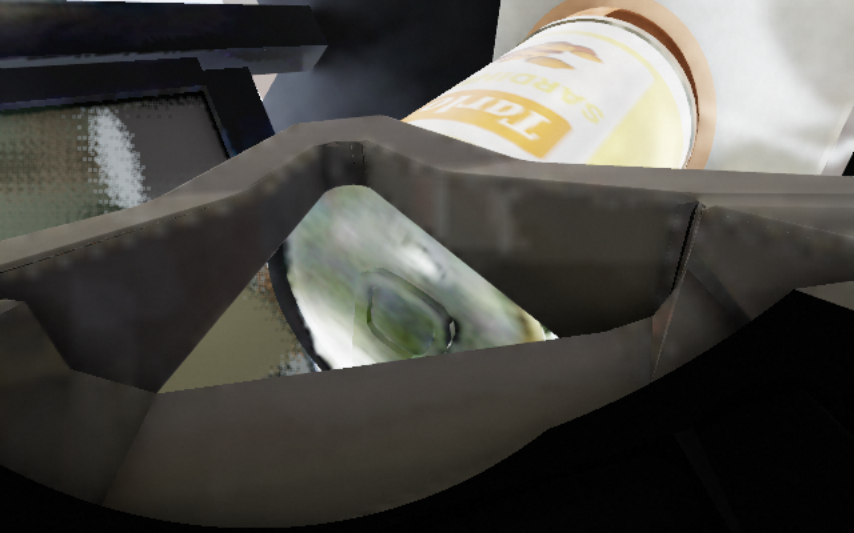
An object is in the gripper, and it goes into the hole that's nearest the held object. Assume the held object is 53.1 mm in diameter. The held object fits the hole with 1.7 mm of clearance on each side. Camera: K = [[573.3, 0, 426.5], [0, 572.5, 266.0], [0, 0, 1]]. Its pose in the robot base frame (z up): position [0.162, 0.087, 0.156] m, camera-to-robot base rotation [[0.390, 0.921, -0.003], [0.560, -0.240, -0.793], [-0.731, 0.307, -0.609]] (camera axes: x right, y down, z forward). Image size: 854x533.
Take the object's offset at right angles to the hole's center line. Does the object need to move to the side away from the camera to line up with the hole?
Yes

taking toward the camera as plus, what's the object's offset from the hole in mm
+4 mm
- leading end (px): (585, 125)

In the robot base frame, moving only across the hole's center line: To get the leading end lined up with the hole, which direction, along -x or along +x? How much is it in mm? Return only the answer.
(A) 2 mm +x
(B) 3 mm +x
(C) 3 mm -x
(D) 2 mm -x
D
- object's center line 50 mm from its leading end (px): (500, 215)
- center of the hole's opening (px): (594, 120)
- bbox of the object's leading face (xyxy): [492, 15, 696, 216]
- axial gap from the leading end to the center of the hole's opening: 11 mm
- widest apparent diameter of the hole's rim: 213 px
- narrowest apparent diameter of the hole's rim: 184 px
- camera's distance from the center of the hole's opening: 16.9 cm

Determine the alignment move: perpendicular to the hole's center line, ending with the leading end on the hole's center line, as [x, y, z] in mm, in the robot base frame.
[-1.5, -3.8, 0.0]
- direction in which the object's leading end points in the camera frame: [0.52, -0.52, 0.67]
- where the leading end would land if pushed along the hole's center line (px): (608, 119)

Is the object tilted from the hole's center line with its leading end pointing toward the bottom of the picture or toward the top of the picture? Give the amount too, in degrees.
up, 14°

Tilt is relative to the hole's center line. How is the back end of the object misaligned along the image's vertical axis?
Tilted down

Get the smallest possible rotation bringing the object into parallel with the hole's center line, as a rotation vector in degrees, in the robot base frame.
[7, -16, 0]

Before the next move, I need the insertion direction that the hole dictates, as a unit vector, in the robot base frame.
[0.00, 0.00, -1.00]

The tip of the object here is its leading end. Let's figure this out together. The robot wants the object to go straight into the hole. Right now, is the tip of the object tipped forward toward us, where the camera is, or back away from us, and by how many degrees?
Back away from us, 10 degrees.

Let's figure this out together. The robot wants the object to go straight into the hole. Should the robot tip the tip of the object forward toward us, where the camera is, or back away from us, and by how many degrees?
Forward toward us, 10 degrees.
